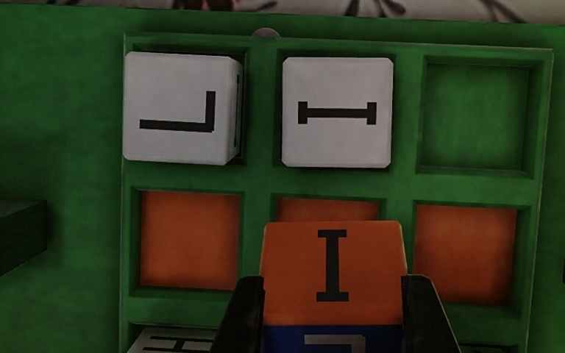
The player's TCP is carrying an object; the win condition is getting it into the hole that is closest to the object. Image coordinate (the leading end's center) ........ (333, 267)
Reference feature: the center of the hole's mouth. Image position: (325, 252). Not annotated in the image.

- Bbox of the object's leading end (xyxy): [264, 216, 400, 312]
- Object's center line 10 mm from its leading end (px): (333, 315)
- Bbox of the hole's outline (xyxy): [267, 194, 385, 309]
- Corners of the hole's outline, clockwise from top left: (272, 194), (385, 199), (378, 309), (267, 303)
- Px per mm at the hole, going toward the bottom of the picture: 4.7
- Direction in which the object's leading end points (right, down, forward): [0.06, -0.57, 0.82]
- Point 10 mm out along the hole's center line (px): (326, 264)
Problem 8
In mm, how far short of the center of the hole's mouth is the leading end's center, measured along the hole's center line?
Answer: Unclear when looking along the axis: about 31 to 46 mm. A side view would help.
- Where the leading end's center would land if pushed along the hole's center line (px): (327, 224)
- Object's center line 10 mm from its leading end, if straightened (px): (336, 285)
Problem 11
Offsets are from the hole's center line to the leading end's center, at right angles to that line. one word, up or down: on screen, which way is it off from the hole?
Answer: up
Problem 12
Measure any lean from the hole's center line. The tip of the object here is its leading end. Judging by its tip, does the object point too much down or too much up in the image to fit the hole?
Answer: up
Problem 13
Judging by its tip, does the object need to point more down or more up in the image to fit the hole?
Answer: down
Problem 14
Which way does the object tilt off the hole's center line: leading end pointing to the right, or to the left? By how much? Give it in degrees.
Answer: 1° right
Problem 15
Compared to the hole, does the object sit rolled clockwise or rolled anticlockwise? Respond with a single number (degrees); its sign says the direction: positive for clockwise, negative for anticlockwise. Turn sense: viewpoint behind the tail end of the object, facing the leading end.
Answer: -5
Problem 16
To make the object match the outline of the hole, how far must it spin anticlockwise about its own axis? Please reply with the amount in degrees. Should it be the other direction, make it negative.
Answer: -5
